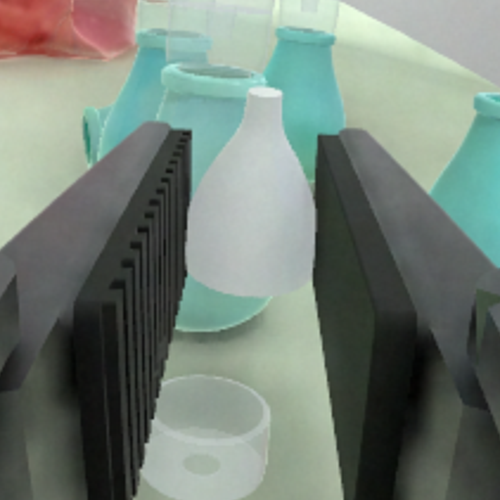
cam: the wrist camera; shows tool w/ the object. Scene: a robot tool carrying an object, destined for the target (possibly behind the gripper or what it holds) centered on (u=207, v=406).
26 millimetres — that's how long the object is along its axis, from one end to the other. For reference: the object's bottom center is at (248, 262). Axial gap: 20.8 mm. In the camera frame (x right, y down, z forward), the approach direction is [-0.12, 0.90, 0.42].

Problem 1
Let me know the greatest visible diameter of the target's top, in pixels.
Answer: 128 px
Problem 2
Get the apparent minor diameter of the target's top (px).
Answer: 69 px
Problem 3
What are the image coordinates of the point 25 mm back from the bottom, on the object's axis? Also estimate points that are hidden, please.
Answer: (265, 99)
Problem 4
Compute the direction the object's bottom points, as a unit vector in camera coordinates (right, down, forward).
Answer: [-0.09, 0.84, 0.53]
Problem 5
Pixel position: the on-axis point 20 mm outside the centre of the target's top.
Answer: (220, 285)
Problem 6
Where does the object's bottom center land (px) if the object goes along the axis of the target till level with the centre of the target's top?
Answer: (233, 383)
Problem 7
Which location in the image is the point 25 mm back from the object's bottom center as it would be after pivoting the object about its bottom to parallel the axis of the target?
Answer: (269, 94)
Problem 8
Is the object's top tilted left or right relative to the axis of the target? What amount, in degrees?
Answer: left, 1 degree
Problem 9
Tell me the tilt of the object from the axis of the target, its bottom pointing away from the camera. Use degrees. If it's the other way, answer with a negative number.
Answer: +7
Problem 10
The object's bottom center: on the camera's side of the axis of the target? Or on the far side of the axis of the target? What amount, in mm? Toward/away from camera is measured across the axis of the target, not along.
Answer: far side, 7.5 mm
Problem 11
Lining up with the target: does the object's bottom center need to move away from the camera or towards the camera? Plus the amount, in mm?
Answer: towards, 7.5 mm
